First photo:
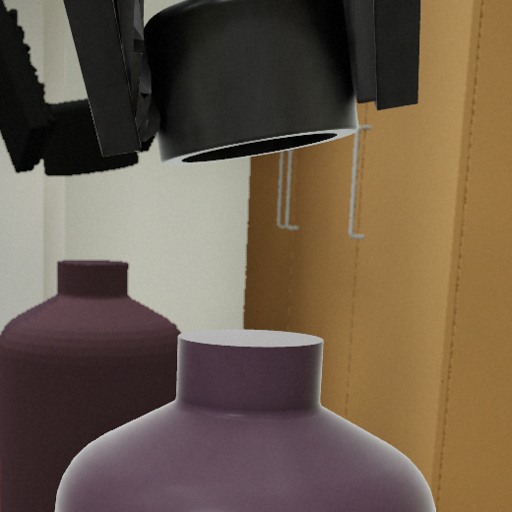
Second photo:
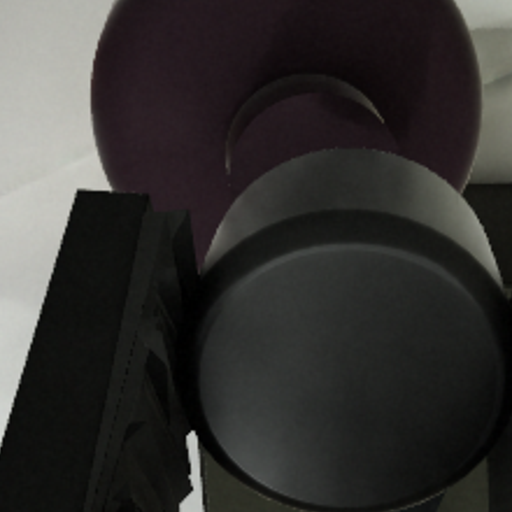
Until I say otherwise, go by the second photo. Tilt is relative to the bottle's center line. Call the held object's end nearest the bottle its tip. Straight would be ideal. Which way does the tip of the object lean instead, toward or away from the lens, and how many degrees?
Away from the lens, 6°
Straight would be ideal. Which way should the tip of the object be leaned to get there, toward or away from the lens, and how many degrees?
Toward the lens, 6°
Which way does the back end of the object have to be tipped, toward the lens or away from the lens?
Away from the lens
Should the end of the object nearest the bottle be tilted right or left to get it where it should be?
left
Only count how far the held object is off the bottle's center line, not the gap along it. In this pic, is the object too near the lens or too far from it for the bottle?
Too far
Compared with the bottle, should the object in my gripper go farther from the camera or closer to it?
It should go closer to the camera.
